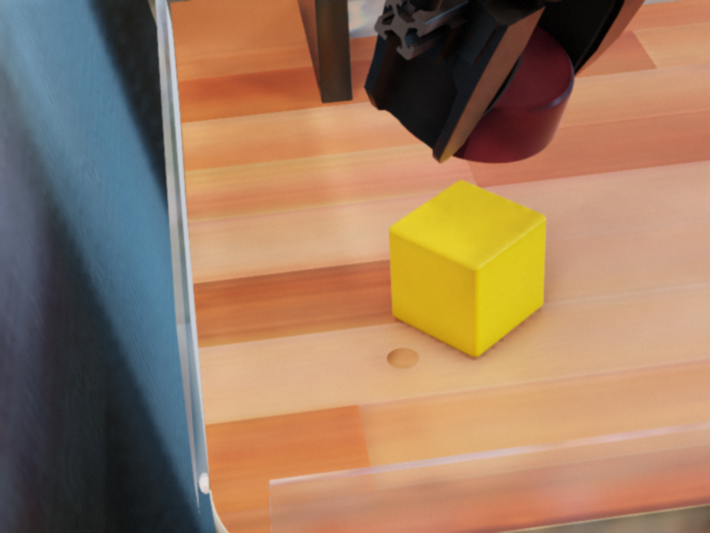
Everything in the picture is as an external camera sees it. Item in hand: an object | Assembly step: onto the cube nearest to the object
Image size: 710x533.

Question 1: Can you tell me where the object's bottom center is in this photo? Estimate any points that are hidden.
(471, 108)

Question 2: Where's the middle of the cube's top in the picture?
(467, 220)

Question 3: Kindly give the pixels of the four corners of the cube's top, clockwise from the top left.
(386, 226), (459, 177), (547, 214), (475, 267)

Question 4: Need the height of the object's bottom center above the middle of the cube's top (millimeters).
33.5

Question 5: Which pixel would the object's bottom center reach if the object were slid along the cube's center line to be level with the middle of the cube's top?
(471, 224)

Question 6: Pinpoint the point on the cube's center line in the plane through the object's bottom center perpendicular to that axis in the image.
(466, 105)

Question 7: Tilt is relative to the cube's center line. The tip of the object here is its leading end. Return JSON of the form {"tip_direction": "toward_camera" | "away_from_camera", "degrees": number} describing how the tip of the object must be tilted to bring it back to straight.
{"tip_direction": "toward_camera", "degrees": 8}

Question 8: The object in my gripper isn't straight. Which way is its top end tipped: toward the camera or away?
Toward the camera.

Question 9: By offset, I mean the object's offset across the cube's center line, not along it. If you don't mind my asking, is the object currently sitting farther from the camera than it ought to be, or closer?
closer

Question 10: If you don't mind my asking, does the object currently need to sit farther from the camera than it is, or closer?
farther

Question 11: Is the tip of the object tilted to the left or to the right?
The tip is tilted to the left.

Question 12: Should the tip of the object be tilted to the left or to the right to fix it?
The tip should be tilted to the right.
